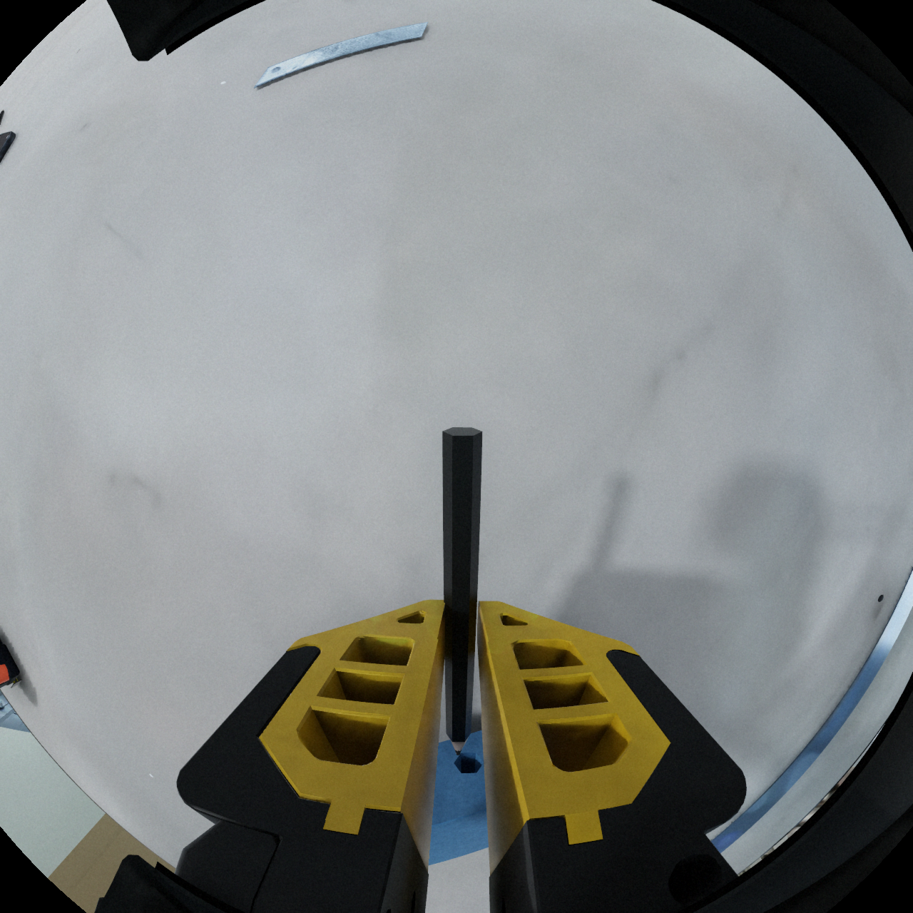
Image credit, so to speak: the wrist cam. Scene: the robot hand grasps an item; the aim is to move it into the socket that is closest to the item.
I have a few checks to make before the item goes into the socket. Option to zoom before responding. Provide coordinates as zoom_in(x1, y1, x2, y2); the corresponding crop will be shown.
zoom_in(400, 690, 510, 800)
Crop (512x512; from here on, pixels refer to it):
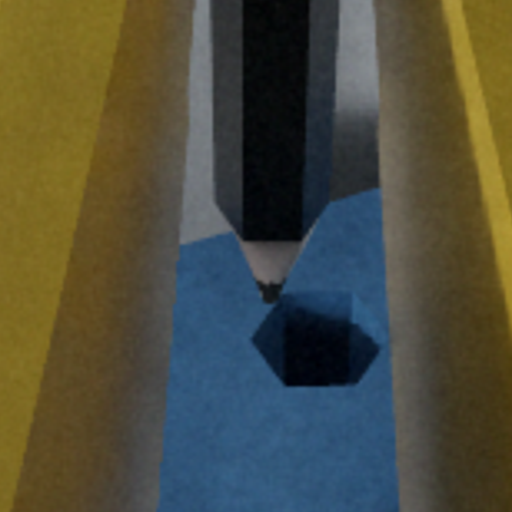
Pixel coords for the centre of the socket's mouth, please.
[319, 338]
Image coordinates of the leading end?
[270, 297]
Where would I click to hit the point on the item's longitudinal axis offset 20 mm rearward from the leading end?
[272, 145]
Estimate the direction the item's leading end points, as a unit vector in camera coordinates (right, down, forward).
[-0.01, 0.95, 0.30]
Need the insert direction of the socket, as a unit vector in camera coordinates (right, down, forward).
[0.00, 0.96, 0.29]
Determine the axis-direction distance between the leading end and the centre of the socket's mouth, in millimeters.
10.2
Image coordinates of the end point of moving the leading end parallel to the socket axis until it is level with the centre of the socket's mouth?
[270, 362]
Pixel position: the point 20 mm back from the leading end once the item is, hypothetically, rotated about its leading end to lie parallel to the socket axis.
[269, 144]
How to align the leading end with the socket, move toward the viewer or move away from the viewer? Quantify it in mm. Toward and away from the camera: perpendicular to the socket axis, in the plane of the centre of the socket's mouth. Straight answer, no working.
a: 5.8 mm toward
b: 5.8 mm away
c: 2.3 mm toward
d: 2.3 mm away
d
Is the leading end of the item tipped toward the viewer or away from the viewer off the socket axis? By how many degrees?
0°
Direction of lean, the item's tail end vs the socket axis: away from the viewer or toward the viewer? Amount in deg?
0°
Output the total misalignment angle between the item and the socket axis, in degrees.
1
